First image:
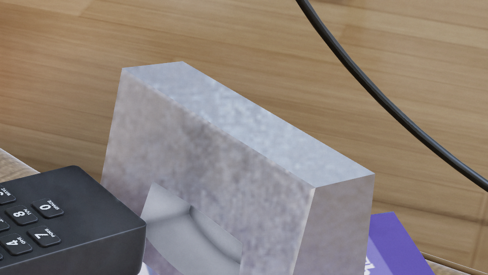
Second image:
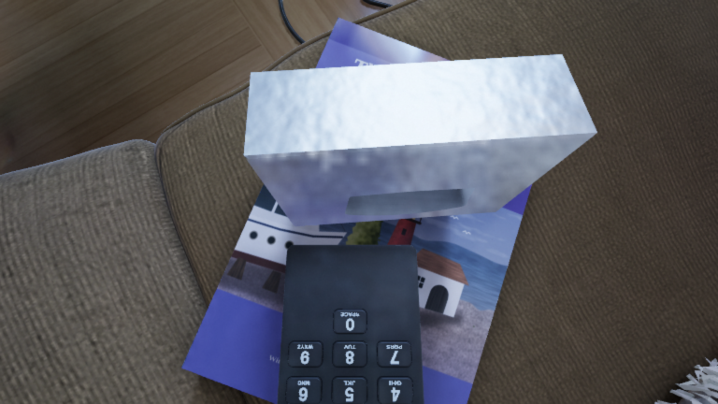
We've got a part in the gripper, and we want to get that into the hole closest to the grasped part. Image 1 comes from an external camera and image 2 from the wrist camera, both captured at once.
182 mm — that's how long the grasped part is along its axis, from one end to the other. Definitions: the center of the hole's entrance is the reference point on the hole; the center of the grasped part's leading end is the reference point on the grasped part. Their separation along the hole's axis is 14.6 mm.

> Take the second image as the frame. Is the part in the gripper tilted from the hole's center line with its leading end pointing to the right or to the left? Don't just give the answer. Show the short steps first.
Leading end at (352, 246)
30 mm back along its center line: (351, 334)
If it were straight, that would be at (358, 335)
The difference has a component of 7.5 px to the left
At about 2.96 px/mm, that's 7.5 / 2.96 = 2.5 mm
Its rear end leans asin(2.5 / 30) = 5° that way, so its leading end points to the right
So: right
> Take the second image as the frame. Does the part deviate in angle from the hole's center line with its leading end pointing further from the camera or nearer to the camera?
nearer
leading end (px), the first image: (111, 221)
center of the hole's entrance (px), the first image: (189, 241)
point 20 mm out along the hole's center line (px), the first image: (142, 253)
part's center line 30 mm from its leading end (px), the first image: (30, 243)
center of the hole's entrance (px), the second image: (407, 204)
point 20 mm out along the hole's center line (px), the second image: (415, 255)
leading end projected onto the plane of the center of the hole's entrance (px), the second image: (349, 209)
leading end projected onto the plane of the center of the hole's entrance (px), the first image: (145, 213)
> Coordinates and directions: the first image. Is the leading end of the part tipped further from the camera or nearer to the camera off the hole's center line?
nearer
